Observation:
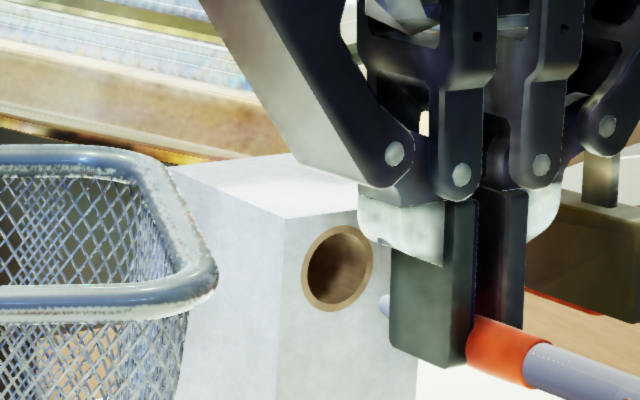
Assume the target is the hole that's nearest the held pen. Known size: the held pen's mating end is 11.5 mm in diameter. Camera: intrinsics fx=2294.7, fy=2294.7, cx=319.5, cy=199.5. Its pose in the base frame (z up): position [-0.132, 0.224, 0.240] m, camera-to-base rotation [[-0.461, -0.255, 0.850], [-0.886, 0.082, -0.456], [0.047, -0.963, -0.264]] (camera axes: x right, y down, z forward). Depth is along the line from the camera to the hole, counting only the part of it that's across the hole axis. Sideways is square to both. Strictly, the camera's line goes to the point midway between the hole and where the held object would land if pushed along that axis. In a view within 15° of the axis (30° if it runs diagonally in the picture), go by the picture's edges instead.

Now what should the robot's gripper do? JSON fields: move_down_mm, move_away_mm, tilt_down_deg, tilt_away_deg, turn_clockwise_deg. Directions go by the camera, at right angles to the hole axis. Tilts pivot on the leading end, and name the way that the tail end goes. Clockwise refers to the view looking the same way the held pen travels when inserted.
{"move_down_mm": -2.8, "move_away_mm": -13.1, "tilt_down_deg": 2, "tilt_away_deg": 1, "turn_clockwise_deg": 0}

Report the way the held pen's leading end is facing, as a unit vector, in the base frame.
[0.99, 0.14, -0.04]

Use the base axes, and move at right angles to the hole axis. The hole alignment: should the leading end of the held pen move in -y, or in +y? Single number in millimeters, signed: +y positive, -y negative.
10.2

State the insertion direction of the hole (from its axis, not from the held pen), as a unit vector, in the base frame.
[0.99, 0.14, 0.00]

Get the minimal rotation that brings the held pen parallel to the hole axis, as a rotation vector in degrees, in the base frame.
[0, -2, 0]
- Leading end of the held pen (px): [384, 303]
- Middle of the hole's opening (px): [337, 268]
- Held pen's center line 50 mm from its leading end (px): [526, 358]
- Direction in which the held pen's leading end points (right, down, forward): [-0.58, -0.20, 0.79]
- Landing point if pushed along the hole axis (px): [371, 297]
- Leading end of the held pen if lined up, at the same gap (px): [350, 274]
